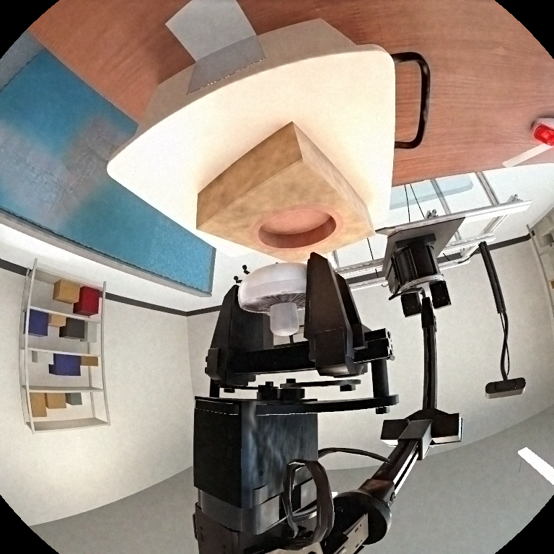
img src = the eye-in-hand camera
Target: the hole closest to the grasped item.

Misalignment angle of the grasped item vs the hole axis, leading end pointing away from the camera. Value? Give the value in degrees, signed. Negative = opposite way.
1.2
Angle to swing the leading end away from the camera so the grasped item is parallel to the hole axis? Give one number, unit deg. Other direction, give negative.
-1.2
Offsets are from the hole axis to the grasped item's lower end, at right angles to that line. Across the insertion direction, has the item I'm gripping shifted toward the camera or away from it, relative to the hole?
It has shifted toward the camera.
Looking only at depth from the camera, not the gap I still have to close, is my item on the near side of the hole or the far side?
It's on the near side.
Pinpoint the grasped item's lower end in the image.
[281, 273]
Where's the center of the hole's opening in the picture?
[297, 231]
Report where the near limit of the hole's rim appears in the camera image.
[296, 209]
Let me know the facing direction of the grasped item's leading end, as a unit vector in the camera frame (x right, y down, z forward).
[-0.11, -0.94, 0.33]
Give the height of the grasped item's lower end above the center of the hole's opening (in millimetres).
27.6 mm
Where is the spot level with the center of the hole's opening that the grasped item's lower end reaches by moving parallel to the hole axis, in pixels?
[275, 228]
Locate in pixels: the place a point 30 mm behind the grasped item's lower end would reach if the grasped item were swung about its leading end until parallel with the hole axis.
[288, 329]
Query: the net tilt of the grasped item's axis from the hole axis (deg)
1.3°
